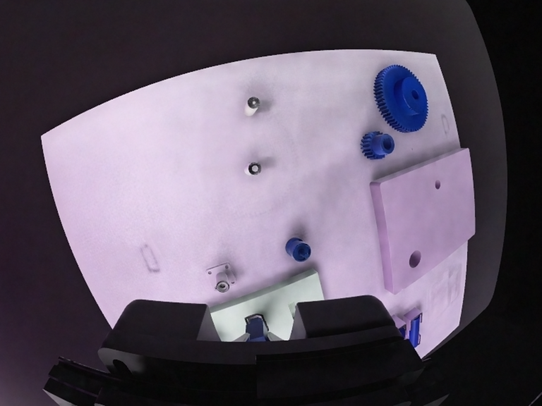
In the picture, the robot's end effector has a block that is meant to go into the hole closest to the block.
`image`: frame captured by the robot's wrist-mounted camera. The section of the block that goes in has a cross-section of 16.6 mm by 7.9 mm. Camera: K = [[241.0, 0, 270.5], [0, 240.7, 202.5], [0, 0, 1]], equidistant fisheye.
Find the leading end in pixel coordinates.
(259, 326)

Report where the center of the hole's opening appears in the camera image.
(257, 326)

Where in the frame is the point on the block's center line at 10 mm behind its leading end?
(259, 334)

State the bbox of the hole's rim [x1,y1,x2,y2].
[247, 315, 266, 337]

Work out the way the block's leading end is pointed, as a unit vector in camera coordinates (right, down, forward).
[-0.06, -0.13, 0.99]

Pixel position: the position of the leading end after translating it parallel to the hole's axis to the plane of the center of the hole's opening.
(257, 322)

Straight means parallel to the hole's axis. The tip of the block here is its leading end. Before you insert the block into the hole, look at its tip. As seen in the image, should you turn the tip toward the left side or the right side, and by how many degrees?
The left side, 11.2 degrees

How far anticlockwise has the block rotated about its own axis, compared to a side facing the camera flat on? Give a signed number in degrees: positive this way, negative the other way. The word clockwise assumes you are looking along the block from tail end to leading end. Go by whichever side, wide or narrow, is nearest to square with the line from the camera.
18.0

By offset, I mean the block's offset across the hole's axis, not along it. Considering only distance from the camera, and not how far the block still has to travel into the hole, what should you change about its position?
Move it farther from the camera

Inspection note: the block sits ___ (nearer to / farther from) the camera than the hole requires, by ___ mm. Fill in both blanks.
Nearer to, 3 mm

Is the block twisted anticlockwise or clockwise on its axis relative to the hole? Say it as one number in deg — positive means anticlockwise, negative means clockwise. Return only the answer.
1.3

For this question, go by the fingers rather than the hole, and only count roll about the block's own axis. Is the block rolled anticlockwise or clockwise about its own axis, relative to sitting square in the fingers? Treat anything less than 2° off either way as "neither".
Anticlockwise

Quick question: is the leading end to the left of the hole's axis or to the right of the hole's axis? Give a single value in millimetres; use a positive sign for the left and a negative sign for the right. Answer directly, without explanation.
-1

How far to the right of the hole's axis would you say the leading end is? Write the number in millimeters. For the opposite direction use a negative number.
1
